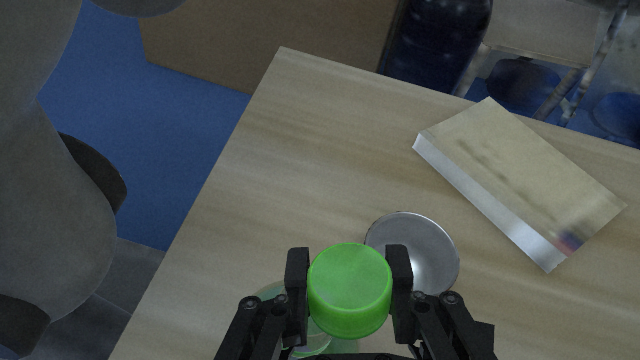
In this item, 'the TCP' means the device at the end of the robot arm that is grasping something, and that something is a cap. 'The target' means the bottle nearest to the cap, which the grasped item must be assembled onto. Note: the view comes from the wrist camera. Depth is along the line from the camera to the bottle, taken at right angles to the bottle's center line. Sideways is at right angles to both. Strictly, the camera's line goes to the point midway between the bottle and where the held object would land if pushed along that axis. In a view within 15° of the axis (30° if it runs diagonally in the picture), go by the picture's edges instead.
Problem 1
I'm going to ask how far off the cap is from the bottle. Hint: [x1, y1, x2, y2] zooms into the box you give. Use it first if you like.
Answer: [250, 140, 470, 360]
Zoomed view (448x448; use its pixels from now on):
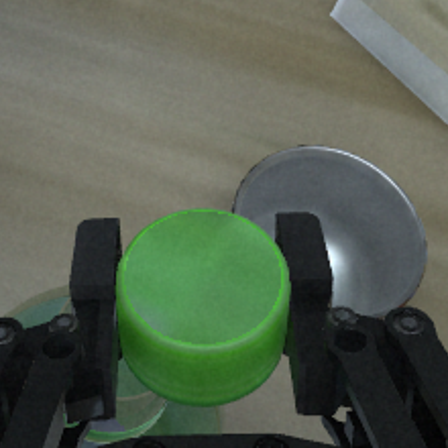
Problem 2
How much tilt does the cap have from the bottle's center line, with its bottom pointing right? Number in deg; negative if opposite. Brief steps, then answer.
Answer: Bottom at (201, 328)
10 mm back along its center line: (200, 298)
If it were straight, that would be at (212, 306)
The difference has a component of 14.0 px left
At about 5.85 px/mm, that's 14.0 / 5.85 = 2.4 mm
Its upper end leans asin(2.4 / 10) = 14° that way, so its bottom points right
Final answer: 14
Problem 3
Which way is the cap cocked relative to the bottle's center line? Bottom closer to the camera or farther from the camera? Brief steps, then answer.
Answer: Bottom at (201, 328)
10 mm back along its center line: (200, 298)
If it were straight, that would be at (212, 306)
The difference has a component of 3.9 px farther from the camera
At about 5.3 px/mm, that's 3.9 / 5.3 = 0.7 mm
Its upper end leans asin(0.7 / 10) = 4° that way, so its bottom points closer to the camera
Final answer: Closer
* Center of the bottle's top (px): (120, 338)
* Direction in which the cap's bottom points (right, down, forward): [0.06, 0.71, 0.70]
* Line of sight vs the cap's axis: 31 deg
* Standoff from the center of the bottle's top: 6.7 mm
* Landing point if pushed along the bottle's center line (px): (194, 342)
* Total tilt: 14 deg
